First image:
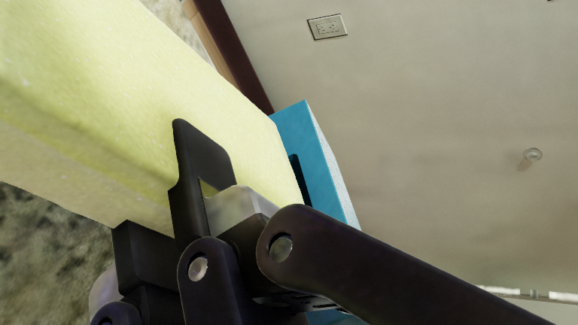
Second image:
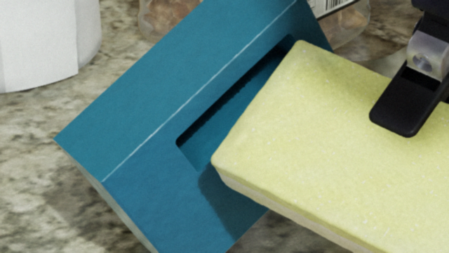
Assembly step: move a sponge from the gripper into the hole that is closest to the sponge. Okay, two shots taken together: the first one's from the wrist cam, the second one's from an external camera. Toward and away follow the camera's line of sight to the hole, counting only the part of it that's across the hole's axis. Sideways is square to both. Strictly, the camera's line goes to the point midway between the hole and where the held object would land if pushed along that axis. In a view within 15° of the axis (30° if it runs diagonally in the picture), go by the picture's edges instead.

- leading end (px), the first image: [276, 203]
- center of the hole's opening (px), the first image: [285, 220]
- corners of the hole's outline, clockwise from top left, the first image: [248, 173], [297, 152], [334, 283], [269, 309]
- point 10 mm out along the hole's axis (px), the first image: [274, 205]
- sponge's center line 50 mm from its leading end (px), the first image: [187, 141]
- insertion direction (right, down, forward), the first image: [0.40, 0.65, 0.65]
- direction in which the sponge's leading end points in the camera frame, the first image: [0.51, 0.42, 0.75]
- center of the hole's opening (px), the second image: [243, 102]
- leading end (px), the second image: [259, 109]
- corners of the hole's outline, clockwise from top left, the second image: [173, 140], [290, 30], [309, 66], [197, 173]
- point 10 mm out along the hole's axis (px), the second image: [257, 112]
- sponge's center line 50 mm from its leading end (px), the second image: [357, 155]
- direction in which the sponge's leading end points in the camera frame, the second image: [-0.77, -0.37, 0.52]
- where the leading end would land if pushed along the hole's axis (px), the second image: [243, 98]
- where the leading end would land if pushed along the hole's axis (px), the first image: [289, 221]

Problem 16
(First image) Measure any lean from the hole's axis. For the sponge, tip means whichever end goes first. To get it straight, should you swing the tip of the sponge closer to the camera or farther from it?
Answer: closer

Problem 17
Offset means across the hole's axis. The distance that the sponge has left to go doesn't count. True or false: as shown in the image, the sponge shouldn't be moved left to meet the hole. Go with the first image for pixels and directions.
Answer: False

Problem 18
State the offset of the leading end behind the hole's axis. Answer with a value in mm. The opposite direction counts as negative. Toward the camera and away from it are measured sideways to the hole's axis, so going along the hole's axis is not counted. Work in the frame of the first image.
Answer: -1
